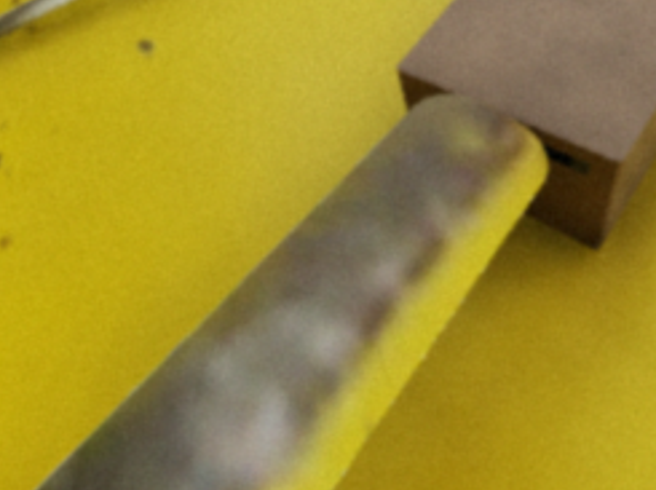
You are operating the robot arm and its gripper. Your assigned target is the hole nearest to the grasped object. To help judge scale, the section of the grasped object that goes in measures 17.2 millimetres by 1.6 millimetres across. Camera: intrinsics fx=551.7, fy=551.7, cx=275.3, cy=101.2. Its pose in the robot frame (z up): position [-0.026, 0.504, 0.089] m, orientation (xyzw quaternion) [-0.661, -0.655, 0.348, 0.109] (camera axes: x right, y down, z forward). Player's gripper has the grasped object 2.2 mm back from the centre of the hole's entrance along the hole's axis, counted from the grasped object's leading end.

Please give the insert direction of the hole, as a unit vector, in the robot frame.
[-0.80, 0.60, 0.00]

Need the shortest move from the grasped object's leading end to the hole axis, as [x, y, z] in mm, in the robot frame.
[-0.3, -0.4, -7.1]

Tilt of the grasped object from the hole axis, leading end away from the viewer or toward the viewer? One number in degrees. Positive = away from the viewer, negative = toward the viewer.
15.1

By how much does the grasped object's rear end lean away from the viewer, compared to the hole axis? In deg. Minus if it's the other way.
-15.1

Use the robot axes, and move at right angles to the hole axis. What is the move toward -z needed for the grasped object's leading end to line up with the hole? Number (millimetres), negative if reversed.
7

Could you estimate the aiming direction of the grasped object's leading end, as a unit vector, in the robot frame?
[-0.80, 0.54, -0.26]

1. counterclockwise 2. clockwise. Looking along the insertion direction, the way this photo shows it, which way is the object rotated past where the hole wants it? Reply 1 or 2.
2

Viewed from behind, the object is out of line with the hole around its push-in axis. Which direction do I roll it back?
Counterclockwise

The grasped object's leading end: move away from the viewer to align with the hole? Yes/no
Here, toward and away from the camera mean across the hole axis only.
Yes
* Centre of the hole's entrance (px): [504, 132]
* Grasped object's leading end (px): [498, 115]
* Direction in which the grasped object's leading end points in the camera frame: [0.67, -0.54, 0.50]
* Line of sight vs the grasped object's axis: 45.1°
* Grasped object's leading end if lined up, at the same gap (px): [496, 144]
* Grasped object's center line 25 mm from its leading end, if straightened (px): [380, 272]
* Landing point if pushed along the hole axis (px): [507, 103]
